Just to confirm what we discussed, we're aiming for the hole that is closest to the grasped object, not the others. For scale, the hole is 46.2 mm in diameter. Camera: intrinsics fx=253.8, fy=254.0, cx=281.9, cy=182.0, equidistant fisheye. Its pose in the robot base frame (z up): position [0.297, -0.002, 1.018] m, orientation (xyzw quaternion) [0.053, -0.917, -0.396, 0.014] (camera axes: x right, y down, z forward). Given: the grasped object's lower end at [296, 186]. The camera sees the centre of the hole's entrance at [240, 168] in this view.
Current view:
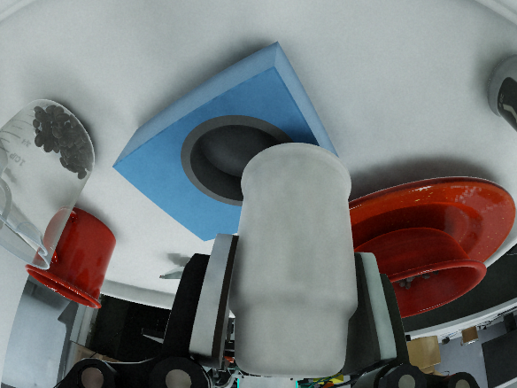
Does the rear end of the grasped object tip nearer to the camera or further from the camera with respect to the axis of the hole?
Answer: nearer
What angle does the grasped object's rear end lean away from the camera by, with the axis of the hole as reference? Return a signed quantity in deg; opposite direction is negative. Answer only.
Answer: -3
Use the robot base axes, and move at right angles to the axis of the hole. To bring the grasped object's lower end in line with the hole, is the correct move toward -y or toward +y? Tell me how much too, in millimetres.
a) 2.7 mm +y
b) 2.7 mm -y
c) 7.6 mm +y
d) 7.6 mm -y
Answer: a
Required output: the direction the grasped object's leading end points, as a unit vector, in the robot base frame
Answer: [-0.04, 0.04, -1.00]
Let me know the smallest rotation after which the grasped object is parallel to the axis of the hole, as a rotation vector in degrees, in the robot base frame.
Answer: [-3, -3, 0]
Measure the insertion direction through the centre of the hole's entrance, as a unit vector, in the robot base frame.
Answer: [0.00, 0.00, -1.00]
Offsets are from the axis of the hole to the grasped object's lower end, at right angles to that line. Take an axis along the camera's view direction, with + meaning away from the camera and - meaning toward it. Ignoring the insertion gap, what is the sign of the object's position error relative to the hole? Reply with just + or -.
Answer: -
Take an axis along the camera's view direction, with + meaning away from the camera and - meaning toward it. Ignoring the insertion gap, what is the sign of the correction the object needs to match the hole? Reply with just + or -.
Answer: +
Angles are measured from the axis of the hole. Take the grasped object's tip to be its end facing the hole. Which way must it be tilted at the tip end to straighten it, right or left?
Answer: left
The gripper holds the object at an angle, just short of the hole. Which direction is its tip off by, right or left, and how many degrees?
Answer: Right, 3 degrees
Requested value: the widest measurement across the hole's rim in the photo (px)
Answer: 103 px
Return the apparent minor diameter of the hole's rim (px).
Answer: 75 px
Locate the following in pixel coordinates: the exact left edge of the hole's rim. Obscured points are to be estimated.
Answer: [190, 164]
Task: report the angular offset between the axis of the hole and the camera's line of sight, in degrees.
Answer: 44°
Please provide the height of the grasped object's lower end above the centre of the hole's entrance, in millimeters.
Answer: 10.4 mm
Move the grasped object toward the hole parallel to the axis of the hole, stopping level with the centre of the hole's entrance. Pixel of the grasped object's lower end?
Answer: [295, 168]
